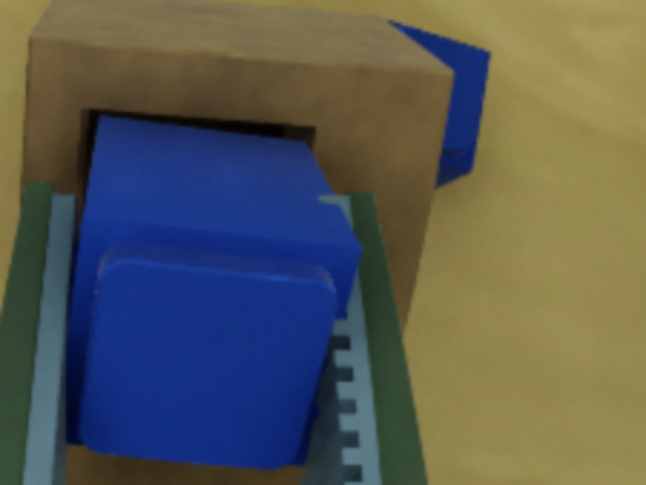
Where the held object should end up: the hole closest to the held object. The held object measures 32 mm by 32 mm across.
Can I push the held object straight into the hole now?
Not yet. Roll the held object 3° counterclockwise, as seen from its back end. Then push it straight in.
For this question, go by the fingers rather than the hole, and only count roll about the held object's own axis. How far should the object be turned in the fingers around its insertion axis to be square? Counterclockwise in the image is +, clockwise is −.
5°
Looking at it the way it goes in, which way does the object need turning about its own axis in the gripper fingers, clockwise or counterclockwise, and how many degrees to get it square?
5° counterclockwise
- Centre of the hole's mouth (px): [188, 226]
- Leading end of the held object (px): [188, 224]
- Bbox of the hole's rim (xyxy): [67, 107, 316, 331]
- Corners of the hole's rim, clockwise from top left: [81, 107], [316, 126], [284, 331], [67, 316]
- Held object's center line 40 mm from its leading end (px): [202, 359]
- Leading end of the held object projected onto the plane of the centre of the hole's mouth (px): [188, 223]
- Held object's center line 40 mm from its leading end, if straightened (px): [201, 359]
